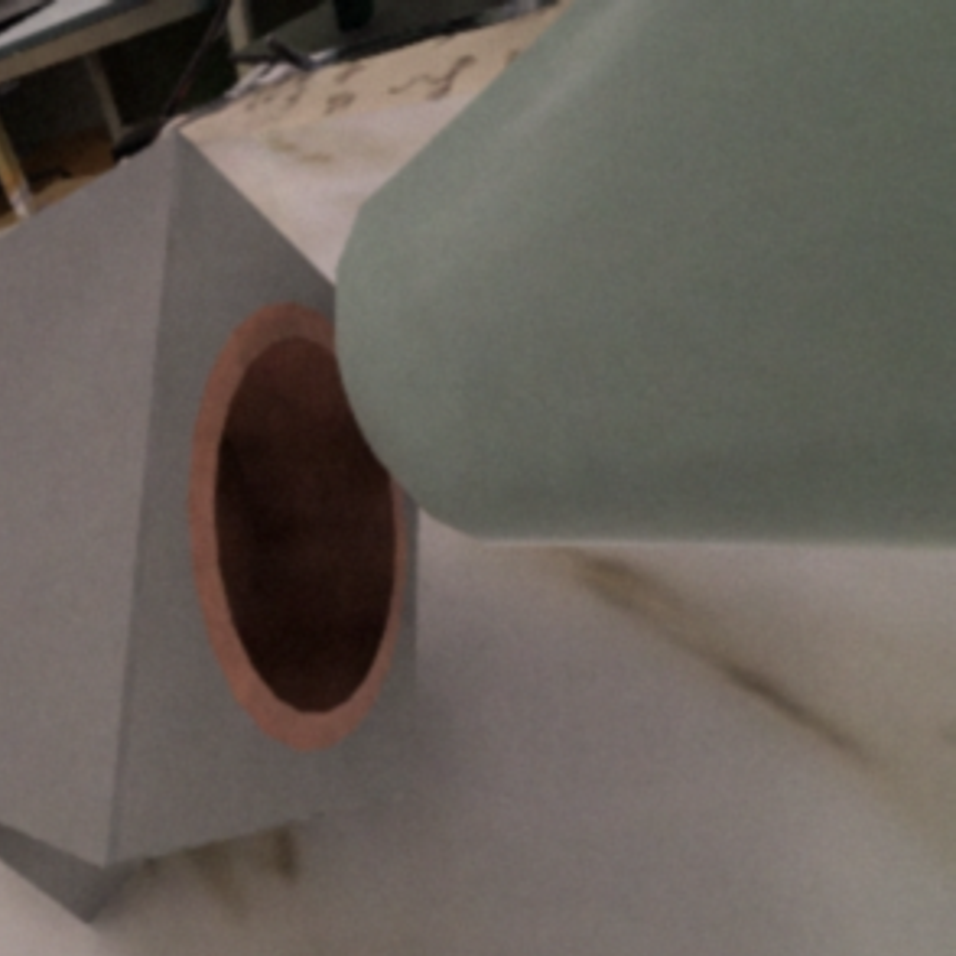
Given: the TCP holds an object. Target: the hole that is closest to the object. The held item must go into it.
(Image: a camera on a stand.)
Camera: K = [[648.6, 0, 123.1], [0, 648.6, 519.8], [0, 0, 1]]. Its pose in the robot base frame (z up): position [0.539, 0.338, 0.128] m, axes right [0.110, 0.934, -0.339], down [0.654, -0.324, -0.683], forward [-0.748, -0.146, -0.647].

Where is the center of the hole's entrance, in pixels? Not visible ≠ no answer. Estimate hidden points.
(323, 523)
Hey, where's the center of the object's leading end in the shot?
(357, 403)
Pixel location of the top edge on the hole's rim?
(303, 336)
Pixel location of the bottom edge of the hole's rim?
(342, 705)
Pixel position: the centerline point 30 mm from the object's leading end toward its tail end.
(740, 252)
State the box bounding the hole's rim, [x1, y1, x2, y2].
[213, 336, 395, 713]
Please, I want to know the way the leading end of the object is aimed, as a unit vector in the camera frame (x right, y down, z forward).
[-0.77, 0.29, 0.56]
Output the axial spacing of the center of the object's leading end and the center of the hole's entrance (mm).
8 mm
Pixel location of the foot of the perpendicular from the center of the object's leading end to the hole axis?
(392, 519)
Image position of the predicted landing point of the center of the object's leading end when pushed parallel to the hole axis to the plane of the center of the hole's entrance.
(286, 417)
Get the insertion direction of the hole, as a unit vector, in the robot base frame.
[-0.56, -0.80, -0.24]
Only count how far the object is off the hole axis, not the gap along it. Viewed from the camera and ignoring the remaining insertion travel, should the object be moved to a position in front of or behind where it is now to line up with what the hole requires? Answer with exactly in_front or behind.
behind
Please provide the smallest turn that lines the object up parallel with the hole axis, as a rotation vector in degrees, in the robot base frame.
[-1, 5, -14]
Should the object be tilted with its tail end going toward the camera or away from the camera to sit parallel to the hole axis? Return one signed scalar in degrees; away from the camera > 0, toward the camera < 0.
-9
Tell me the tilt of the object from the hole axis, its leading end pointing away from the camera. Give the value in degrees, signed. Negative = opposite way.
-9
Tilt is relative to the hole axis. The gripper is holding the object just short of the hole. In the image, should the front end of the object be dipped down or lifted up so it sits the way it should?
up
